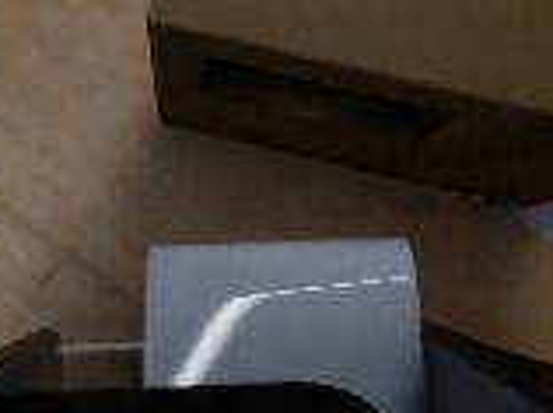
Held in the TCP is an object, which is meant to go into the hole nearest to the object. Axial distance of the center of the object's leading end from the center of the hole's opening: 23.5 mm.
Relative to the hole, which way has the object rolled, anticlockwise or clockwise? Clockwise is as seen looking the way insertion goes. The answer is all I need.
anticlockwise
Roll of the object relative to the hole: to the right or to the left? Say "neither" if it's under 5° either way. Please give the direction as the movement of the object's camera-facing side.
neither
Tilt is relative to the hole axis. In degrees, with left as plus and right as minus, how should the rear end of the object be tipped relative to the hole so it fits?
+14°
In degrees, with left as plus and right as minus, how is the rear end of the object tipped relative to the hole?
-14°
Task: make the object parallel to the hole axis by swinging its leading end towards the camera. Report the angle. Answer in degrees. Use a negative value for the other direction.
-1
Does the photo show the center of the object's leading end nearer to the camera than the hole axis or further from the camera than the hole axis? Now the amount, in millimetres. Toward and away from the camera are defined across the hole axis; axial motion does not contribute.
Unclear from this view: probably between 3.0 mm nearer and 8.0 mm further. I'd look again from closer, or from another side.
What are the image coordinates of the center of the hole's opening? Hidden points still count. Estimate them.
(318, 103)
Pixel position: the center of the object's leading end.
(277, 243)
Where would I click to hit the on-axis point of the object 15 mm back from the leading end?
(280, 341)
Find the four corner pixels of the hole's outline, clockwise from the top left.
(201, 55), (458, 114), (417, 143), (198, 93)
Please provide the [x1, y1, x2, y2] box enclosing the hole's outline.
[198, 55, 458, 143]
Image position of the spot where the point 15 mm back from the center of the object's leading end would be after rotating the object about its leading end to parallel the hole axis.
(258, 339)
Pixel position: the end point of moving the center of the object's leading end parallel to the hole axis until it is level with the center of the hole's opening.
(304, 107)
